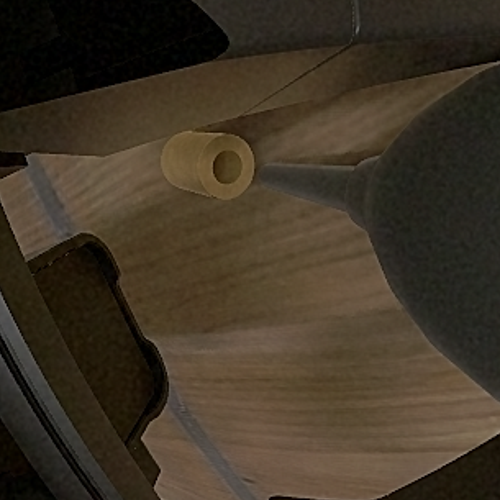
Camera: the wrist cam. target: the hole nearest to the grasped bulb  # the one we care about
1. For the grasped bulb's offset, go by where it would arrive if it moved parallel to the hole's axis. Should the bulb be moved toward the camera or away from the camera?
toward the camera
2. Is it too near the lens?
No
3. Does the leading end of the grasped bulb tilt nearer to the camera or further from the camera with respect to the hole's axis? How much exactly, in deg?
3° further
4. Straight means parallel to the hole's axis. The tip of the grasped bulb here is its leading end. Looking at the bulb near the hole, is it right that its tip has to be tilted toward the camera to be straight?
Yes
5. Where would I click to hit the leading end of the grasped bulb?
(268, 175)
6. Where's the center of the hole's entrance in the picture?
(227, 167)
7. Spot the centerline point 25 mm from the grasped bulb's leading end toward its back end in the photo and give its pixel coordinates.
(329, 184)
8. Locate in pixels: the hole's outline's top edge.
(230, 150)
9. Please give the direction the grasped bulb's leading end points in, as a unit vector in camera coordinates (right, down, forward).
[-0.55, -0.11, 0.83]
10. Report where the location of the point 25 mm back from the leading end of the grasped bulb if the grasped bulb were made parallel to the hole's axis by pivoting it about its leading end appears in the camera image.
(334, 186)
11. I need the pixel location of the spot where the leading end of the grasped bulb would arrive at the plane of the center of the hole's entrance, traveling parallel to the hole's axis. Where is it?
(243, 170)
